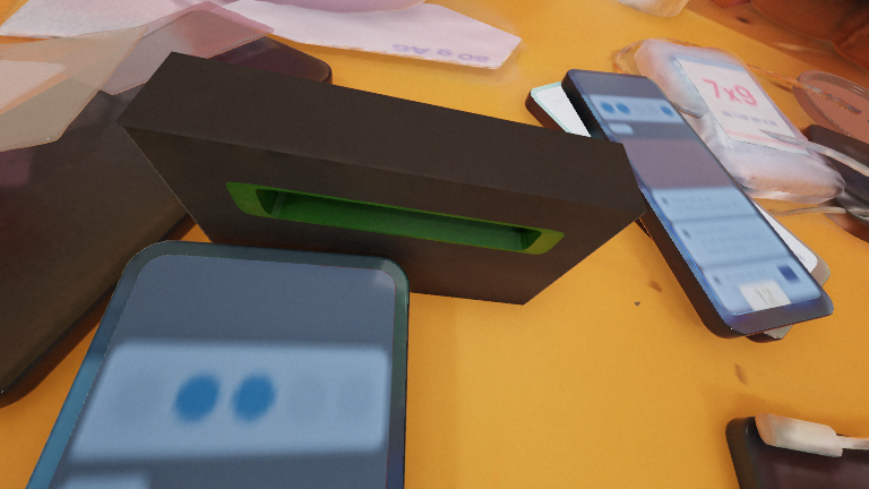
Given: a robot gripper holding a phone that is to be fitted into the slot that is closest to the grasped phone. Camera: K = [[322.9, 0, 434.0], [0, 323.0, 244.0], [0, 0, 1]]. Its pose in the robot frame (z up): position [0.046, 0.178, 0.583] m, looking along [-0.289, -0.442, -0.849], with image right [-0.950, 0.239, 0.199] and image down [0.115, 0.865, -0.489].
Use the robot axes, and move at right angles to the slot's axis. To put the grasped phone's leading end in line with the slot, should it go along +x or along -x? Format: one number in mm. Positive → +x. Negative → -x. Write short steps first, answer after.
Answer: Move right ≈ 28.0 mm, along [-0.95, 0.28, -0.14]
Move farther from the camera ≈ -20.9 mm, along [0.13, -0.04, -0.99]
x: 28.0 × -0.95 + -20.9 × 0.13 = -29.3 mm
Answer: -29.3
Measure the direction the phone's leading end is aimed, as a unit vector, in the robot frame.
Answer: [-0.22, -0.97, 0.06]
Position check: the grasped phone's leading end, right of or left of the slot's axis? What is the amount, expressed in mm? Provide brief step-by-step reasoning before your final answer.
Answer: Leading end at (287, 253), slot at (406, 223)
Gap along the axis ≈ 4.4 mm
Pushed straight in, it lands at (291, 239)
Its miss has a component of 108.0 px left
Scale that way ≈ 3.85 px/mm
Offset = 108.0 / 3.85 = 28.1 mm
Answer: 28.1 mm left
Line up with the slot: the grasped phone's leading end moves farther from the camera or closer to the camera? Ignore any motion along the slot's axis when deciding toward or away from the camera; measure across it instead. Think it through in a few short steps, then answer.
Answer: Leading end at (287, 253), slot at (406, 223)
Gap along the axis ≈ 4.4 mm
Pushed straight in, it lands at (291, 239)
Its miss has a component of 39.4 px farther from the camera
Scale that way ≈ 1.89 px/mm
Offset = 39.4 / 1.89 = 20.8 mm
Answer: closer
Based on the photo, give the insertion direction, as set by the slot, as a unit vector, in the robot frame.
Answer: [-0.28, -0.96, 0.00]
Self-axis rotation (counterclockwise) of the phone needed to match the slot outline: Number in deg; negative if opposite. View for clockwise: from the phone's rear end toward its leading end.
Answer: +1
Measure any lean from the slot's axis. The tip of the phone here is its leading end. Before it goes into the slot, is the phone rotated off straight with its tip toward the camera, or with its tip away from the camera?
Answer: It's rotated with its tip toward the camera.
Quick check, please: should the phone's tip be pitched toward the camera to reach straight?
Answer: No
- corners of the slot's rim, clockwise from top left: (253, 186), (544, 231), (525, 251), (265, 215)
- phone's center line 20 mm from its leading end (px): (271, 326)
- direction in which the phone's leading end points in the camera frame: [-0.01, -0.90, 0.44]
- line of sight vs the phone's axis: 67 degrees
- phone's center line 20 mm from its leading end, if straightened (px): (265, 324)
